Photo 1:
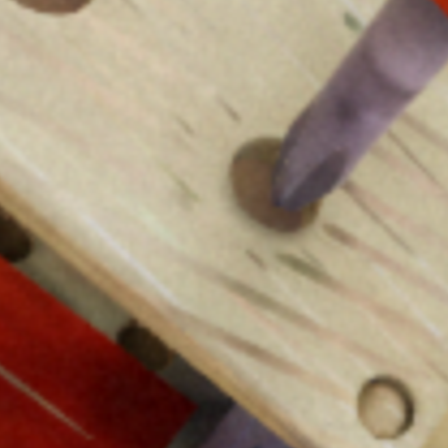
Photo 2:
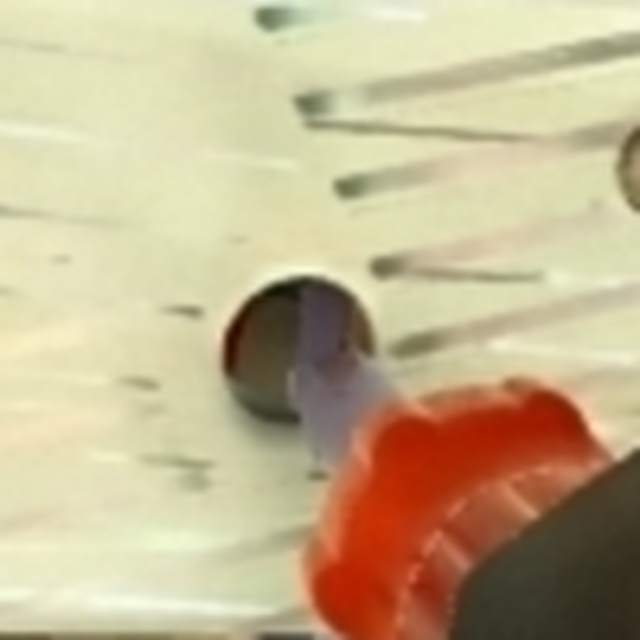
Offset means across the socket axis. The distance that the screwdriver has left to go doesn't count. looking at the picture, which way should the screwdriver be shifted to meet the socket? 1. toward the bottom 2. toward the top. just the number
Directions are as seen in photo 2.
2

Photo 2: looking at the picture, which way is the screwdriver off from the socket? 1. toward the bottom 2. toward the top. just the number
1

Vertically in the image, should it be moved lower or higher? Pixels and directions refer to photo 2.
Higher

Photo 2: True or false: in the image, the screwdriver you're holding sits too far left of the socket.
False

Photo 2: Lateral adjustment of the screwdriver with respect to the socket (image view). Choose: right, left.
Left

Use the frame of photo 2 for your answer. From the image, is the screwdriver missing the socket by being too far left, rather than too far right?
No

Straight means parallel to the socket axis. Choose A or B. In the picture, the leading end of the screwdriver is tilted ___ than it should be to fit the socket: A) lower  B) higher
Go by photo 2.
A
